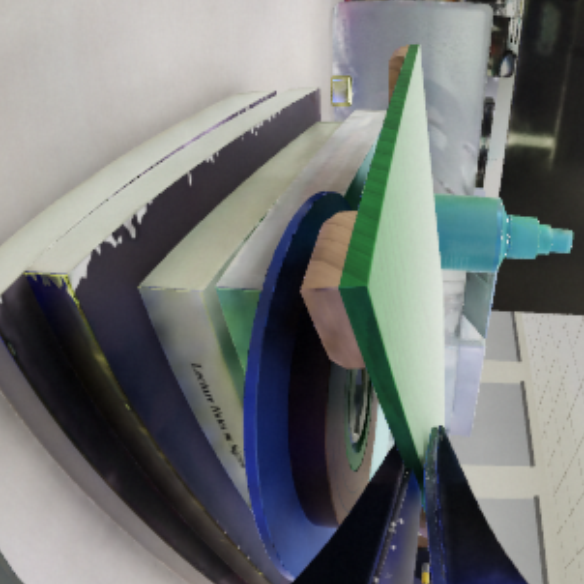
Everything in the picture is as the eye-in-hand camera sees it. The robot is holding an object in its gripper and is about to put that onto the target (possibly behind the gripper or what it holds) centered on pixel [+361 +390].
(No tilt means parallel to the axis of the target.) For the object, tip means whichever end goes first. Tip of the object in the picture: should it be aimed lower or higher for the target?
higher
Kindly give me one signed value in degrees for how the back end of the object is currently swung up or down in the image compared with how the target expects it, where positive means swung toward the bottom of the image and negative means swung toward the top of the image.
-6°
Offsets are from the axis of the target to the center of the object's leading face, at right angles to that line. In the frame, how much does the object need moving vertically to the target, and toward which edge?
34 mm, toward the bottom edge
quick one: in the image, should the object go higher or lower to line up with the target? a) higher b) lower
b
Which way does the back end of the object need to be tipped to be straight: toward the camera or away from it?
The back end needs to be tipped away from the camera.
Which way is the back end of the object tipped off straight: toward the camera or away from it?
The back end is tipped toward the camera.
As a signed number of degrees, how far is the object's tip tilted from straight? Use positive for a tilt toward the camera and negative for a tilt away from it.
-4°
